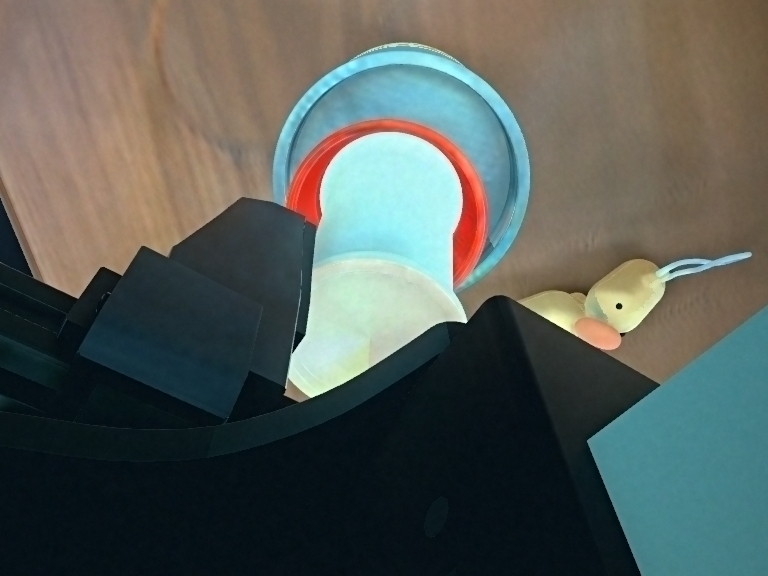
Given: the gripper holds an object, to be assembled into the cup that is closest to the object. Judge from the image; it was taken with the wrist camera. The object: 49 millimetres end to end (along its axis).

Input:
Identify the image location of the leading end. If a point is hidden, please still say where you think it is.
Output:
[391, 198]
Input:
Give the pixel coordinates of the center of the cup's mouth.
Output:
[386, 224]
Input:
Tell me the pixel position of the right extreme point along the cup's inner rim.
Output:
[479, 225]
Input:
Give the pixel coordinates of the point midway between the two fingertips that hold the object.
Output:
[357, 303]
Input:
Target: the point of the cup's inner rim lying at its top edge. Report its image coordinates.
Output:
[386, 130]
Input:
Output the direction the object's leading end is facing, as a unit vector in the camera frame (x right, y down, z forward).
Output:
[0.07, -0.55, 0.83]
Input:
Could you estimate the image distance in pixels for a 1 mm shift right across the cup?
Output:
4.3
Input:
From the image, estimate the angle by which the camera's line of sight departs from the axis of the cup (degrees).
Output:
16.5 degrees
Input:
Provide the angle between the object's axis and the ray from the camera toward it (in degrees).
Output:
25.9 degrees
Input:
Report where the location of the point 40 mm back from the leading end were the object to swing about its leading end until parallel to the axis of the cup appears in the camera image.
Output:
[384, 264]
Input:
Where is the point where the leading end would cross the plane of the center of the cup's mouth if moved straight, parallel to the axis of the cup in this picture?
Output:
[392, 182]
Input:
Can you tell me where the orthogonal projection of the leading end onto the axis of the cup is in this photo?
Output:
[383, 243]
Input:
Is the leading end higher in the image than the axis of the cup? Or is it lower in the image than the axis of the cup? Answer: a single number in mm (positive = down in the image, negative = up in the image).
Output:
-9.8
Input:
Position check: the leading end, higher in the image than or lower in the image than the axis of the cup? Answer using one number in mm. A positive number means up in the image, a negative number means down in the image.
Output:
9.8
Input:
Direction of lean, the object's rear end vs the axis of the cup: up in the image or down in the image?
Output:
down
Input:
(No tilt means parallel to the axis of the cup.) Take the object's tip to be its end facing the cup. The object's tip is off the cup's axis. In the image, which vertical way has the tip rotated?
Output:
Up
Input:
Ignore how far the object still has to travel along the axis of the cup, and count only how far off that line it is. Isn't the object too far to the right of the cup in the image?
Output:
Yes
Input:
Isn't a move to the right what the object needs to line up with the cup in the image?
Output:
No
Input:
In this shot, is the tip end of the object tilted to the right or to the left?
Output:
It's tilted to the right.
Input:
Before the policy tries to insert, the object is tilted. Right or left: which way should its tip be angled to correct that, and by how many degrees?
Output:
Left, 2.3 degrees
